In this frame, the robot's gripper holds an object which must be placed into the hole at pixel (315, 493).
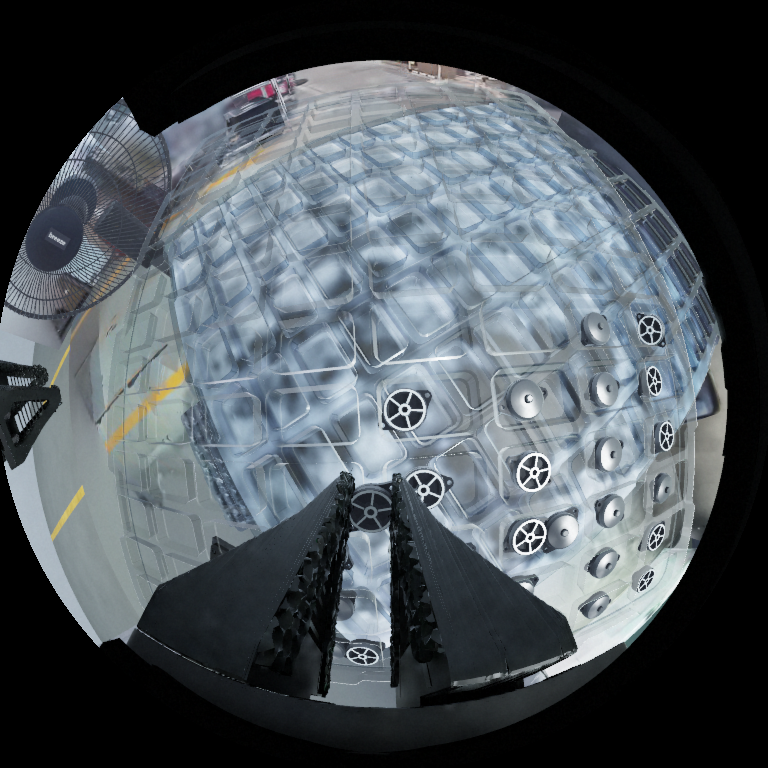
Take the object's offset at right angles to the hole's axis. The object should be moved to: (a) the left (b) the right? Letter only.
a
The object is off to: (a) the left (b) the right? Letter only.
b
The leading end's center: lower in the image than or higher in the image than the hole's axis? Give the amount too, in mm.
Lower, 2.4 mm
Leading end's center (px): (371, 505)
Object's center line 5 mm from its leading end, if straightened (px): (369, 509)
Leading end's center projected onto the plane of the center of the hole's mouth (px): (373, 502)
